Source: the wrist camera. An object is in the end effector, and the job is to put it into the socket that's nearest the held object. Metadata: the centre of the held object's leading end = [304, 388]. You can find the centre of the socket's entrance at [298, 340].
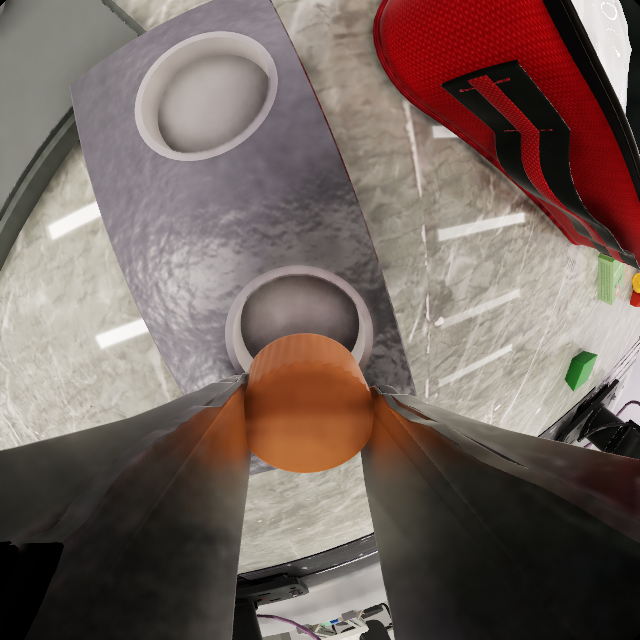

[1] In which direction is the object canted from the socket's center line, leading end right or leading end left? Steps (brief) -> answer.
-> Leading end at [304, 388]
10 mm back along its center line: [306, 411]
If it were straight, that would be at [304, 412]
The difference has a component of 2.6 px right
At about 4.74 px/mm, that's 2.6 / 4.74 = 0.5 mm
Its back end leans asin(0.5 / 10) = 3° that way, so its leading end points left
=> left
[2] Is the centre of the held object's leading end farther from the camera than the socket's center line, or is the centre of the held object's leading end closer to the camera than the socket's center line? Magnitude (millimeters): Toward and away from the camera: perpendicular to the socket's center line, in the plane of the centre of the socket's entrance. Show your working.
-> Leading end at [304, 388], socket at [298, 340]
Gap along the axis ≈ 2.0 mm
Pushed straight in, it lands at [304, 384]
Its miss has a component of 43.6 px farther from the camera
Scale that way ≈ 3.78 px/mm
Offset = 43.6 / 3.78 = 11.5 mm
=> farther, 11.5 mm
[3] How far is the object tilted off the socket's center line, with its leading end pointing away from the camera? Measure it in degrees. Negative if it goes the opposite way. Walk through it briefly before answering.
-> If it were straight, the object would be seen about 30° from end-on
It's seen about 29° from end-on
Its back end leans 30 - 29 = 1° closer to the camera, so its leading end points farther from the camera
=> 1
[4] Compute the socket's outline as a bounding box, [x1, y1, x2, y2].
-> [233, 273, 365, 397]
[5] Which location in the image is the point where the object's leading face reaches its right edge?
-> [361, 388]
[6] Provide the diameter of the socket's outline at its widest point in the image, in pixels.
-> 133 px
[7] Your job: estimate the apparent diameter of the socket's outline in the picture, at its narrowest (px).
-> 123 px
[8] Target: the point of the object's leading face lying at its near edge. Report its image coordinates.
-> [306, 333]
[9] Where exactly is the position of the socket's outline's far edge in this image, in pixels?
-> [297, 398]
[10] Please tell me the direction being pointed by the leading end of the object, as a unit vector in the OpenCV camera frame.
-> [-0.10, -0.29, 0.95]
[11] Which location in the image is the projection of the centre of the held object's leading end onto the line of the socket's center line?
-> [298, 343]
